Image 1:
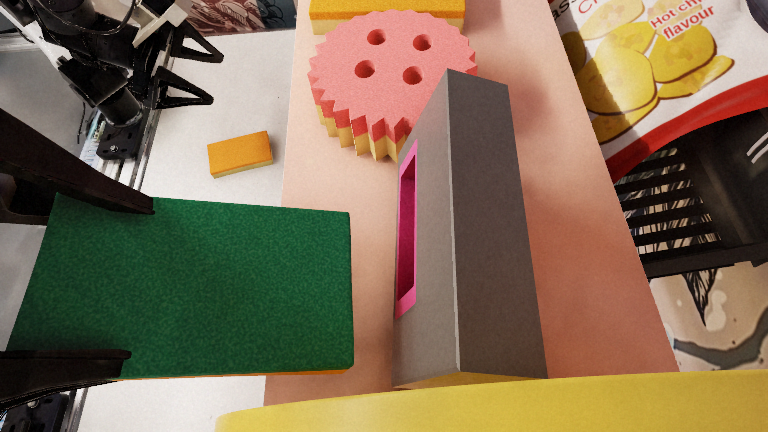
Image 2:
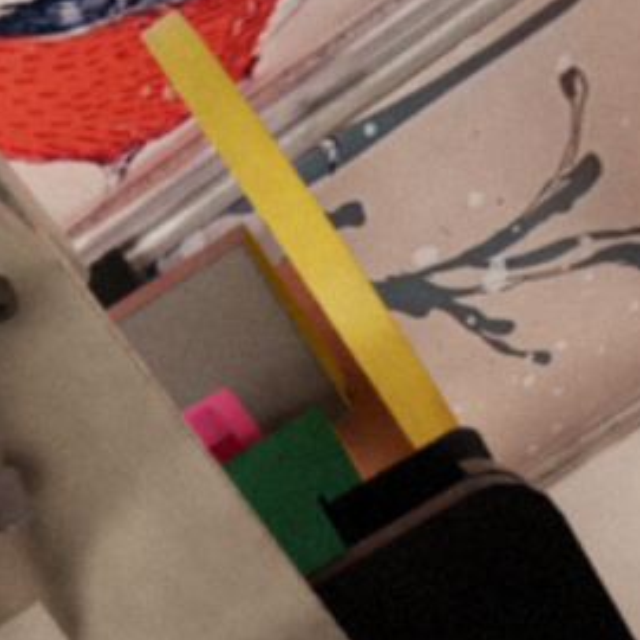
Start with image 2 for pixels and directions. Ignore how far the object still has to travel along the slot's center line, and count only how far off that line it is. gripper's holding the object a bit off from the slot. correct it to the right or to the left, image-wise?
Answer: to the left

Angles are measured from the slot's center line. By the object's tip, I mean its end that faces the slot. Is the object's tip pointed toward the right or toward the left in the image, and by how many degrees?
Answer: Toward the left, 4°

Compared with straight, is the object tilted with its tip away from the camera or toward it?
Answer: It's tilted with its tip away from the camera.

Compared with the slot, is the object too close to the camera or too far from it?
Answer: Too close
